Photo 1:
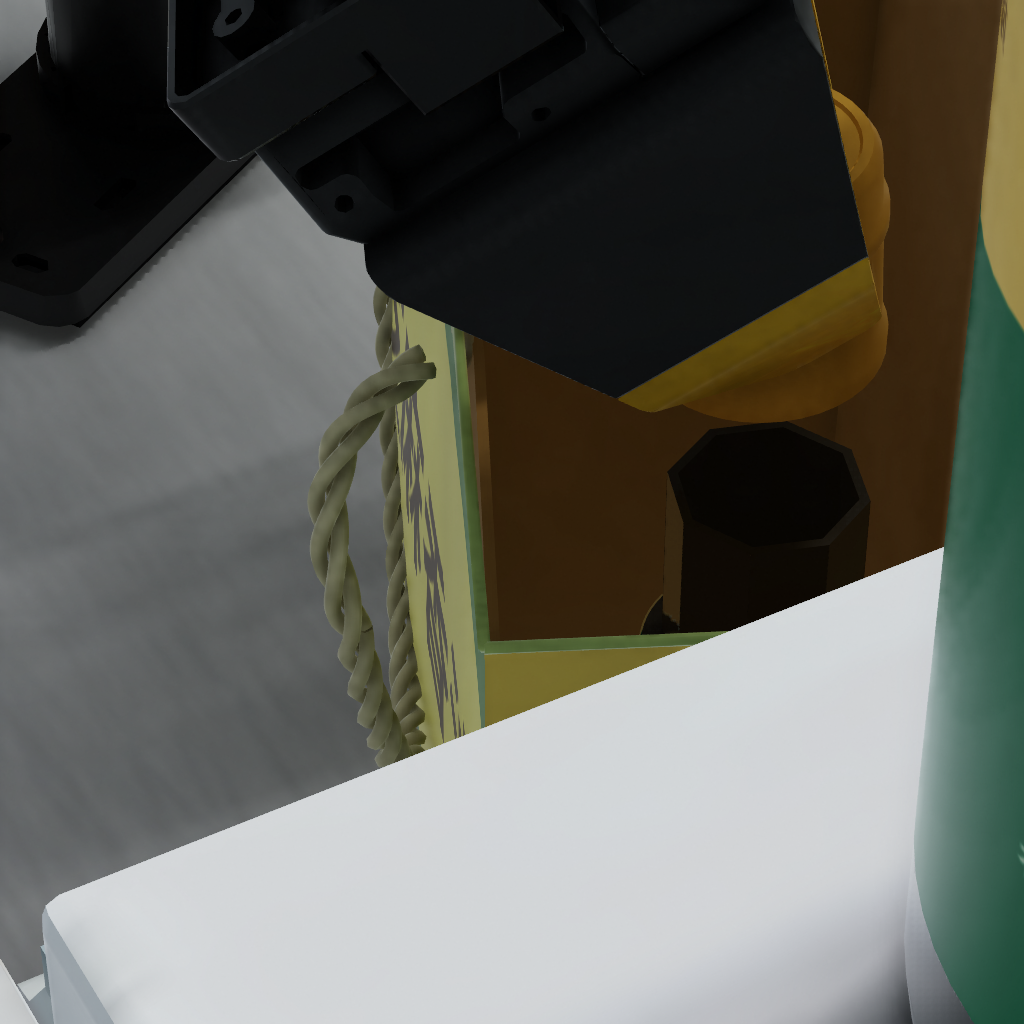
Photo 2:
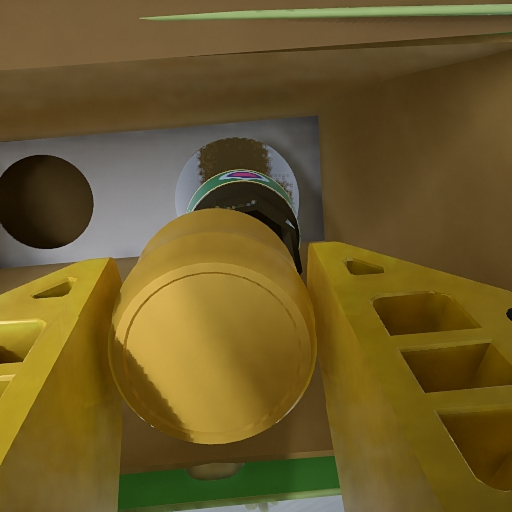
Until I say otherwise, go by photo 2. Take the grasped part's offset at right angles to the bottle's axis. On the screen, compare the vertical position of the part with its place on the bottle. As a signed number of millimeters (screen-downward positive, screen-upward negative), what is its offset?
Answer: +1.4 mm

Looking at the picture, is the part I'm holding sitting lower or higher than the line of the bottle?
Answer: lower

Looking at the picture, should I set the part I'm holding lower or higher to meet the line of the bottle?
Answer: higher

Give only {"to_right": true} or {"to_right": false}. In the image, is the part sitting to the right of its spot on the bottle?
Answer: {"to_right": false}

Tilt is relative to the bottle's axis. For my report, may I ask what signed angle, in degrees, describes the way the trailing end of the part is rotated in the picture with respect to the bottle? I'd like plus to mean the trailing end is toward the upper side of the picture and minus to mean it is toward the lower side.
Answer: -3°
